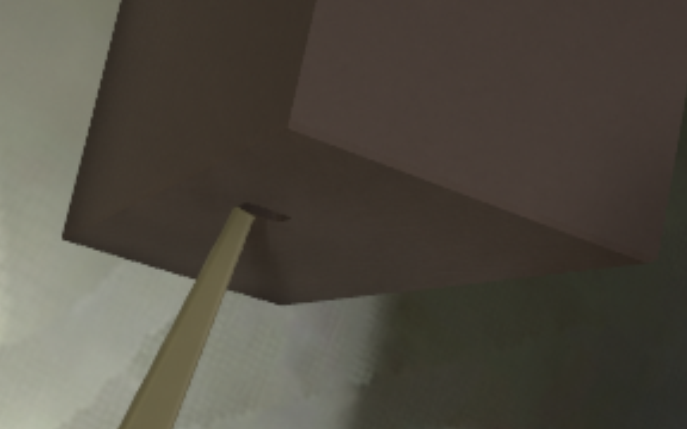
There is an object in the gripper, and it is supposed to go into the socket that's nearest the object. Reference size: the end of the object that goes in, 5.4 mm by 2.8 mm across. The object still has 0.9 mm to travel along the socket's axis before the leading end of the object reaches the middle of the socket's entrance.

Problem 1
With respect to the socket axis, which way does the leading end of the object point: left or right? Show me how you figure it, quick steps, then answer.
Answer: Leading end at (244, 212)
20 mm back along its center line: (173, 368)
If it were straight, that would be at (206, 379)
The difference has a component of 34.1 px left
At about 8.78 px/mm, that's 34.1 / 8.78 = 3.9 mm
Its rear end leans asin(3.9 / 20) = 11° that way, so its leading end points right
Answer: right
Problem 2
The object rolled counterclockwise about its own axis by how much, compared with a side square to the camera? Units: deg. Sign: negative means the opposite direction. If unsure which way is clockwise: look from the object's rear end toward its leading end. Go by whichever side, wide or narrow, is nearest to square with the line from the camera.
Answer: -15
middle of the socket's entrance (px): (263, 212)
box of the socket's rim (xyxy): [236, 203, 290, 221]
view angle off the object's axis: 74 deg
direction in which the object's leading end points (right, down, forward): [0.41, -0.90, 0.11]
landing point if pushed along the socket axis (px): (245, 204)
